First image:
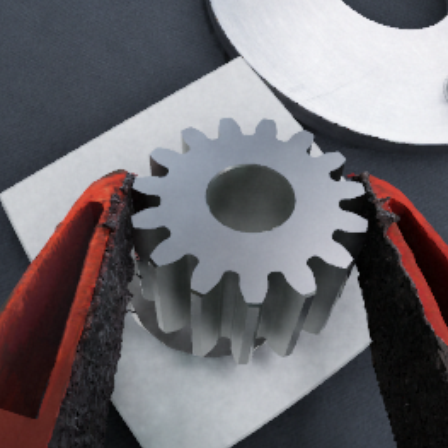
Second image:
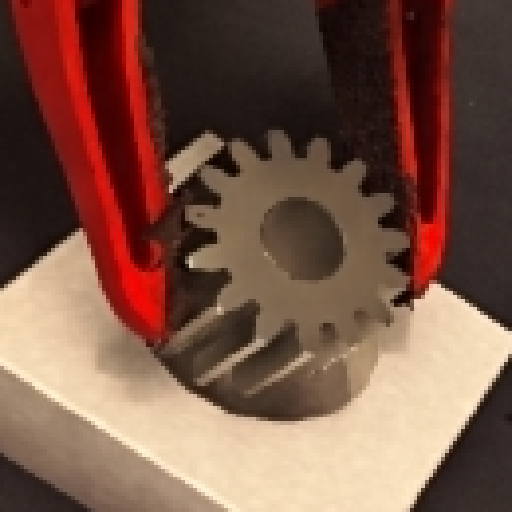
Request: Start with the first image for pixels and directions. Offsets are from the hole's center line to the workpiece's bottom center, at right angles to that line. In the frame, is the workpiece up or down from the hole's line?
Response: It's down from the line in the frame.
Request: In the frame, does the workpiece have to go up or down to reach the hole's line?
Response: It has to go up in the frame.
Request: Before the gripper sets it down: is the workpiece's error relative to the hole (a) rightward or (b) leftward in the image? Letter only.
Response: a
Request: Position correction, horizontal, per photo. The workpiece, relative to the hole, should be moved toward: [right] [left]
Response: Left
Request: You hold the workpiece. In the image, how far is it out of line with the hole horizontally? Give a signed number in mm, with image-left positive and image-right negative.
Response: -5.6 mm
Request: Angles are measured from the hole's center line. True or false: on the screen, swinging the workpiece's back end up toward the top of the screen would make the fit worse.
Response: True
